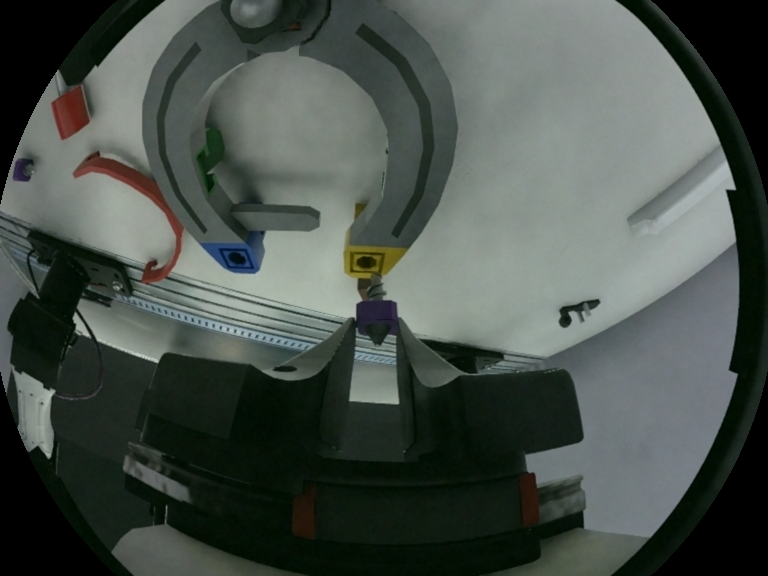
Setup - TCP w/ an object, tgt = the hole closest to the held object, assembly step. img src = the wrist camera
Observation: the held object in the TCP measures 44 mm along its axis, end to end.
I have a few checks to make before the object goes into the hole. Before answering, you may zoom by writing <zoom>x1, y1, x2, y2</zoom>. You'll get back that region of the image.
<zoom>320, 230, 420, 330</zoom>
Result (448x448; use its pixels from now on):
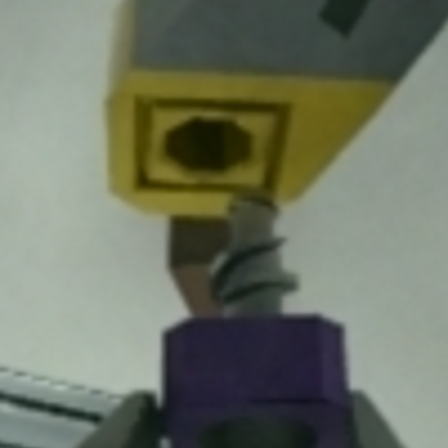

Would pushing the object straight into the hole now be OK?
No. Move the object 5.7 mm left. Then guide it straight in.
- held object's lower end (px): (252, 195)
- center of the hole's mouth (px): (209, 149)
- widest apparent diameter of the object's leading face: 48 px
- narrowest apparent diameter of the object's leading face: 27 px
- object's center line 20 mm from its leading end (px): (255, 332)
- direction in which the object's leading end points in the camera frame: [-0.03, -0.85, 0.52]
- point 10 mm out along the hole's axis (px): (208, 211)

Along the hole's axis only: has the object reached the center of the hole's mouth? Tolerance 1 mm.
no
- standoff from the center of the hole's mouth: 8.1 mm
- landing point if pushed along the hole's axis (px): (251, 146)
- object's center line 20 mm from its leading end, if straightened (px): (255, 330)
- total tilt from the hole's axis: 1 deg
